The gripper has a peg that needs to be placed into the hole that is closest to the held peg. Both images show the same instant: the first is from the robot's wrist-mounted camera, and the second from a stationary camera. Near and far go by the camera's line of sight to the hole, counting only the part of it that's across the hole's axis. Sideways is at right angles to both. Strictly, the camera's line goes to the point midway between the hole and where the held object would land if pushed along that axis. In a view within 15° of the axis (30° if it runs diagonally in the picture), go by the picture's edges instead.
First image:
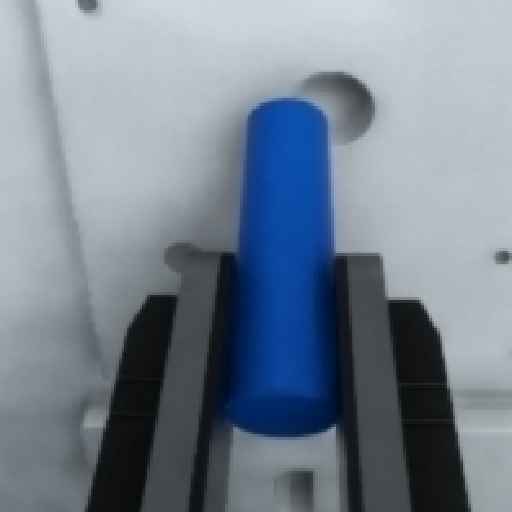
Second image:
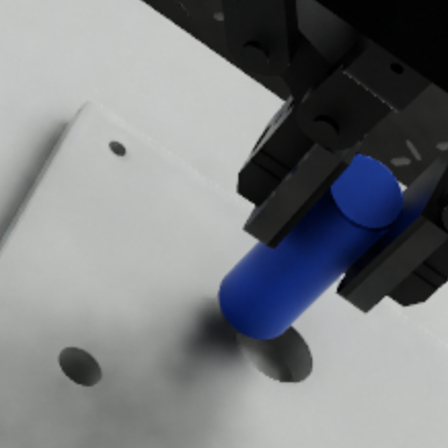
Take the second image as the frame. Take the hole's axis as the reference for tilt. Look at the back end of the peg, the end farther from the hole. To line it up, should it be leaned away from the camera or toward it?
Away

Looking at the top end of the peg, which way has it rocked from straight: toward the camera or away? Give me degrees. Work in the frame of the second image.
Toward the camera, 16°

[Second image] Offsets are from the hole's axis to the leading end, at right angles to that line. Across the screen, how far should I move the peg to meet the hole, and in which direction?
8.4 mm to the right
